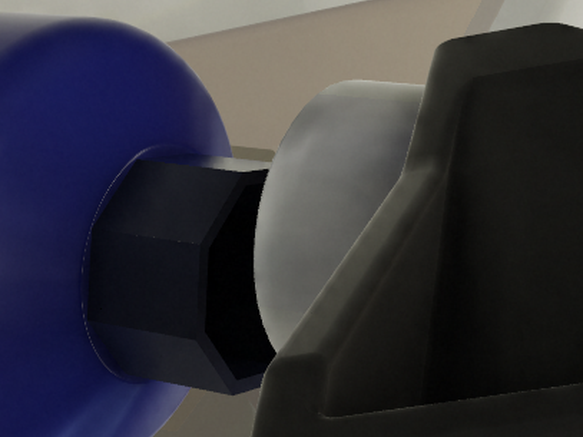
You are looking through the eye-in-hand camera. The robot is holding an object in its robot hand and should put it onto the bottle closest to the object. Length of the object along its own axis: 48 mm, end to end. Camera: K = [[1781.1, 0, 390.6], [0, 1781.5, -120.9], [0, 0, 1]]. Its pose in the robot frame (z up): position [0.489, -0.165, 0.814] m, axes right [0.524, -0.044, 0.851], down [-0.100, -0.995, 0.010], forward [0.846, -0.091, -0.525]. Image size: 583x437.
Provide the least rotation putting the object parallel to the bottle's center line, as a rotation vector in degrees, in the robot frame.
[0, 0, 0]
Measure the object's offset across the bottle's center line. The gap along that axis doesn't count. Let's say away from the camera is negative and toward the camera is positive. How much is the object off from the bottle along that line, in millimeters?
+4 mm
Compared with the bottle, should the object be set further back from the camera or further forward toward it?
Further back
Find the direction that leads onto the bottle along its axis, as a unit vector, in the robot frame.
[0.00, 0.00, -1.00]
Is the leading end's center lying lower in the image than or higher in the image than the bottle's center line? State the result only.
higher
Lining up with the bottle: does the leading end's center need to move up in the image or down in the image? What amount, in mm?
down, 6 mm
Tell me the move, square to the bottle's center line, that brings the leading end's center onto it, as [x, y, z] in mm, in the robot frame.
[1.2, -6.8, 0.0]
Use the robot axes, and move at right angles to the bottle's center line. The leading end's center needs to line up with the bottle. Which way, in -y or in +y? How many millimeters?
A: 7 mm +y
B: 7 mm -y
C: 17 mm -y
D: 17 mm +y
B
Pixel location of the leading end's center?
(338, 227)
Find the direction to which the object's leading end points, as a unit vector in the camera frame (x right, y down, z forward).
[-0.85, -0.02, 0.52]
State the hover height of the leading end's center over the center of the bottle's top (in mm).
10 mm
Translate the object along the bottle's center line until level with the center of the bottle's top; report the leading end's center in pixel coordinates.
(254, 216)
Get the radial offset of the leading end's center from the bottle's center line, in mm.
7 mm
